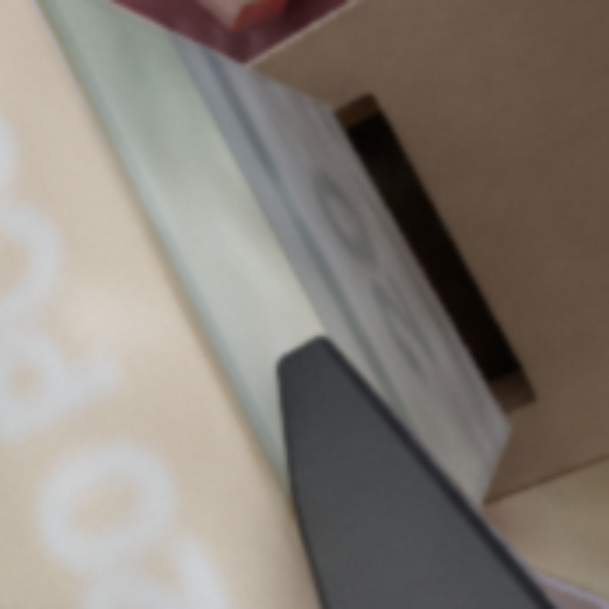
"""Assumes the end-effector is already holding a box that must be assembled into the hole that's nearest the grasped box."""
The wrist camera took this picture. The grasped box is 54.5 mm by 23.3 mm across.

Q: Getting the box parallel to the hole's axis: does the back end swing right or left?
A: right
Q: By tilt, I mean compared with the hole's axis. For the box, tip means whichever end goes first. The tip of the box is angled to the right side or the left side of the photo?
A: It is angled to the right side.
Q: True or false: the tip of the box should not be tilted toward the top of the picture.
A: False
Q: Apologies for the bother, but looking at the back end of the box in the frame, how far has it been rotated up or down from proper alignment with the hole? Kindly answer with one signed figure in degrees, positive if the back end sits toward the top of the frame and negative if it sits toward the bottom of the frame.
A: +4°
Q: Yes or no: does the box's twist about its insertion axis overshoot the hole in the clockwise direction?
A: No
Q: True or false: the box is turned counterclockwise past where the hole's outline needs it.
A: True
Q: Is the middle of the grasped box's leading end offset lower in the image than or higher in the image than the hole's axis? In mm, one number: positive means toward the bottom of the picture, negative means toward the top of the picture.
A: 2
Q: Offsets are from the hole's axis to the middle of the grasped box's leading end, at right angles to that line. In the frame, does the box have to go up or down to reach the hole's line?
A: It has to go up in the frame.
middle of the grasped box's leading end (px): (348, 296)
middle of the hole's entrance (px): (385, 274)
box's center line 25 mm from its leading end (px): (301, 309)
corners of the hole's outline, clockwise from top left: (246, 161), (371, 90), (539, 400), (399, 458)
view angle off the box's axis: 14 degrees
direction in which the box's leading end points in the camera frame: [0.40, 0.04, 0.91]
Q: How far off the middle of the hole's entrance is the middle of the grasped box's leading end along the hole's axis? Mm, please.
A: Unclear from nearly end-on: roughly 5 to 22 mm. A side view would settle it.
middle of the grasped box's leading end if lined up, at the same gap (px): (371, 284)
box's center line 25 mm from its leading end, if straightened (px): (312, 322)
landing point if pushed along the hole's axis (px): (364, 285)
